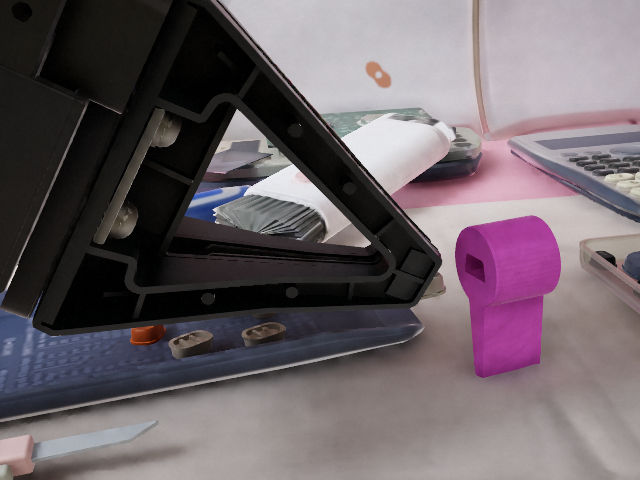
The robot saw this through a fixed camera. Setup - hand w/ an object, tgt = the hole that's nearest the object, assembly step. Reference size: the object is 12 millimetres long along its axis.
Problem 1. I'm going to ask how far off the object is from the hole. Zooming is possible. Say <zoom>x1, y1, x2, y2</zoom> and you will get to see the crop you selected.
<zoom>390, 220, 490, 320</zoom>
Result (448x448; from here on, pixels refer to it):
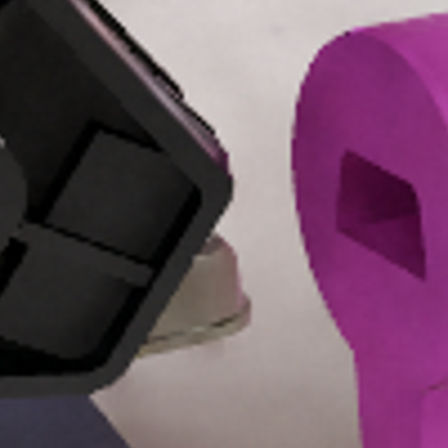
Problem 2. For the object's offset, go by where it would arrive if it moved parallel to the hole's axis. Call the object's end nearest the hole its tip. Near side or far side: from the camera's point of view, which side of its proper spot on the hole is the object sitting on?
Far side
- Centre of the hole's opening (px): (380, 211)
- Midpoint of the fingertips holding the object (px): (111, 203)
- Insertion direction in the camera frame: [0.94, -0.16, 0.29]
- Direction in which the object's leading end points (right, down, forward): [0.94, -0.19, 0.28]
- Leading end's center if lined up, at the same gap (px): (273, 232)
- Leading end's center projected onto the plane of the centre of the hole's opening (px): (339, 242)
